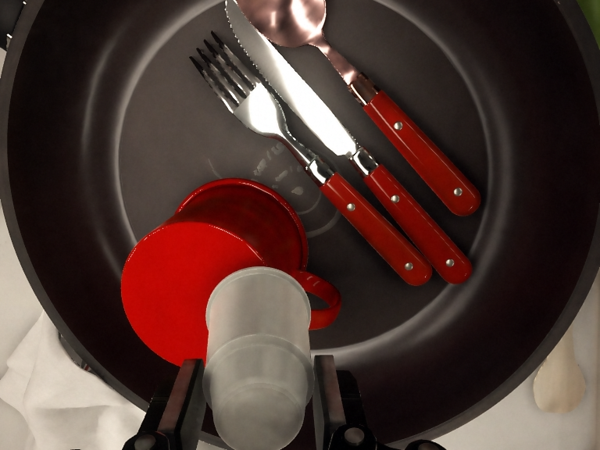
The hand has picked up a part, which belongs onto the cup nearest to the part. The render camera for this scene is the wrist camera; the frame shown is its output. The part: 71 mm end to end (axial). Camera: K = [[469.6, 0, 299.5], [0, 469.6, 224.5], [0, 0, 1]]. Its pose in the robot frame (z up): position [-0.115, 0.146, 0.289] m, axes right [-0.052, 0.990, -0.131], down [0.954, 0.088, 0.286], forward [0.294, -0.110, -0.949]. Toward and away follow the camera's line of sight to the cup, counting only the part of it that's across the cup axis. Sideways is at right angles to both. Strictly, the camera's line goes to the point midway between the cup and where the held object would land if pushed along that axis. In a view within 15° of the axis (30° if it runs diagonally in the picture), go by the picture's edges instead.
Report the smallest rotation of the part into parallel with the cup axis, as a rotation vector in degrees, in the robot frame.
[12, 0, 0]
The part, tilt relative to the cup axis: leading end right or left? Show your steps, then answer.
Leading end at (258, 314)
50 mm back along its center line: (259, 382)
If it were straight, that would be at (228, 381)
The difference has a component of 26.7 px right
At about 2.87 px/mm, that's 26.7 / 2.87 = 9.3 mm
Its tail end leans asin(9.3 / 50) = 11° that way, so its leading end points left
Final answer: Left
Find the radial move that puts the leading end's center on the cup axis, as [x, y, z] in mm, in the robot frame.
[4.3, -33.0, 0.0]
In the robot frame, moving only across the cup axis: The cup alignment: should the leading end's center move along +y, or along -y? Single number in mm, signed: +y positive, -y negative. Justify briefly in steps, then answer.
Move right ≈ -27.2 mm, along [0.47, 0.88, 0.00]
Move farther from the camera ≈ 19.2 mm, along [0.88, -0.47, 0.00]
y: -27.2 × 0.88 + 19.2 × -0.47 = -33.0 mm
Final answer: -33.0
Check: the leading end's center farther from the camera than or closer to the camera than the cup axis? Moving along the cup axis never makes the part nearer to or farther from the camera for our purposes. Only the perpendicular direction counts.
Closer
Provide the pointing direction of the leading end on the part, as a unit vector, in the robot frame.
[0.01, -0.21, -0.98]
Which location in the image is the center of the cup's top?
(198, 301)
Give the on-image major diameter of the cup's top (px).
166 px
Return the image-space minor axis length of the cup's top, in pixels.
144 px
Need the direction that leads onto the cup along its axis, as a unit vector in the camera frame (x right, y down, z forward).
[0.13, -0.29, 0.95]
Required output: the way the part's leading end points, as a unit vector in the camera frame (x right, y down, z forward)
[-0.08, -0.29, 0.95]
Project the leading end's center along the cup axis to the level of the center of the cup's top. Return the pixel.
(265, 300)
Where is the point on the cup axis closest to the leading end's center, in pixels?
(188, 314)
